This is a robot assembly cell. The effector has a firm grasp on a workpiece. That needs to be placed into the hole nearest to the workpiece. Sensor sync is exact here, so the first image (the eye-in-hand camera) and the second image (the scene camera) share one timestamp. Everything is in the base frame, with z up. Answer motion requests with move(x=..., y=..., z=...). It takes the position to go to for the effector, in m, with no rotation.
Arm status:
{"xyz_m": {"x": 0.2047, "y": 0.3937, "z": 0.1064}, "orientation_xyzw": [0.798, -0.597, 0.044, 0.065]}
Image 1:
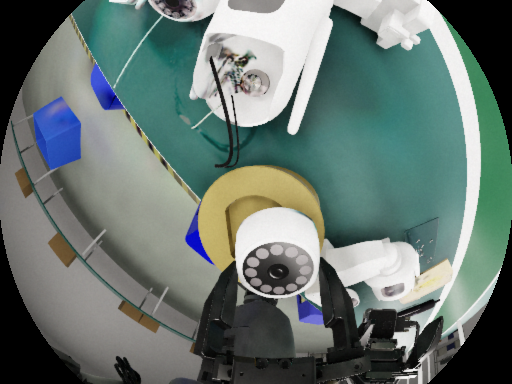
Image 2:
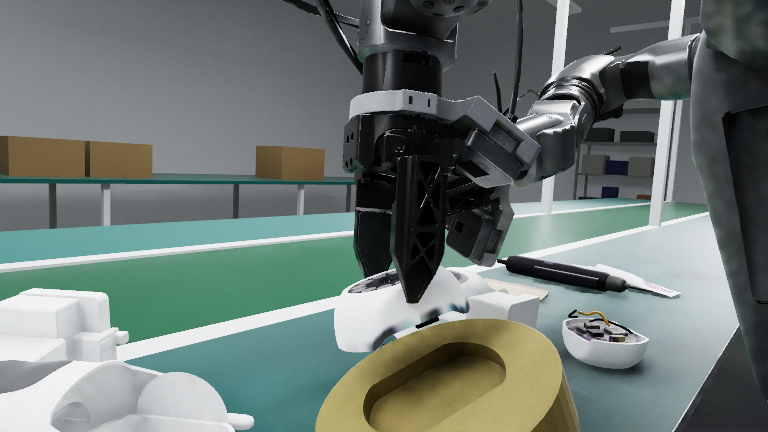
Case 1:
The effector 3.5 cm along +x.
move(x=0.2397, y=0.3937, z=0.1064)
